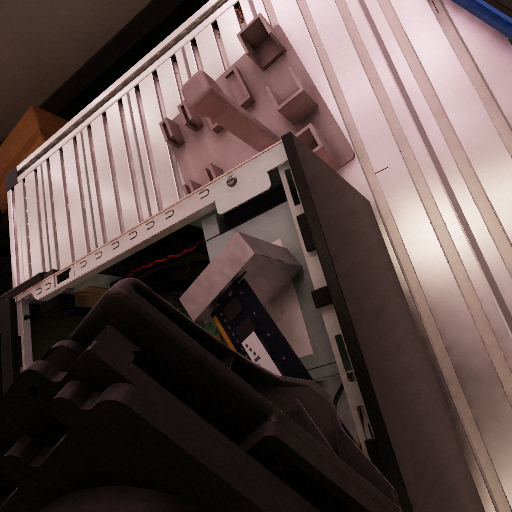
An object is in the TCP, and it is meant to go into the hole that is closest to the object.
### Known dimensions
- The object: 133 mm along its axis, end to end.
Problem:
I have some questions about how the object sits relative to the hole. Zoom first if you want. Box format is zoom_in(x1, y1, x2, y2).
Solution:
zoom_in(140, 240, 300, 400)
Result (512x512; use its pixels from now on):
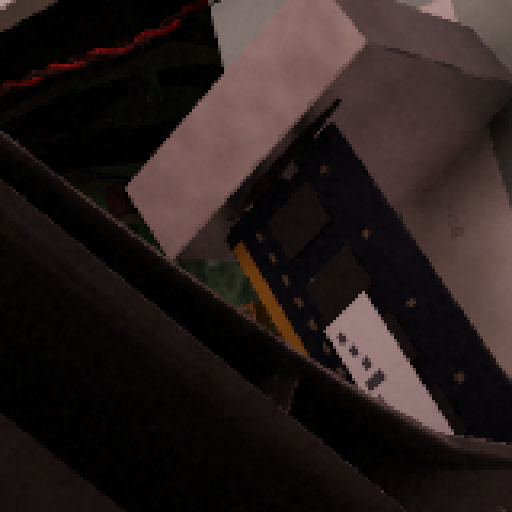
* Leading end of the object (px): (278, 180)
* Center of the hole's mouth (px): (284, 161)
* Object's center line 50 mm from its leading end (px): (425, 415)
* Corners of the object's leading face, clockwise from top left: (330, 121), (335, 123), (228, 236), (223, 236)
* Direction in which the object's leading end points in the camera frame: [-0.50, -0.68, 0.53]
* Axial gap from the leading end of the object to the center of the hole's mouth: 0.1 cm
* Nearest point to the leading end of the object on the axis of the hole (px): (288, 166)
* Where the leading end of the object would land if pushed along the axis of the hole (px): (274, 174)
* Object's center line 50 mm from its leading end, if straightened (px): (441, 411)

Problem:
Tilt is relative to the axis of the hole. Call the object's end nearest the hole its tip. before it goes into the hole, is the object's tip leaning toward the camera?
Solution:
no

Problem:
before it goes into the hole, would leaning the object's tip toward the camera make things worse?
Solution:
no

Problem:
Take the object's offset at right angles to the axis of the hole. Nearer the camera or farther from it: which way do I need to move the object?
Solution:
Nearer the camera.

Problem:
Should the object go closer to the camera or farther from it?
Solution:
Closer
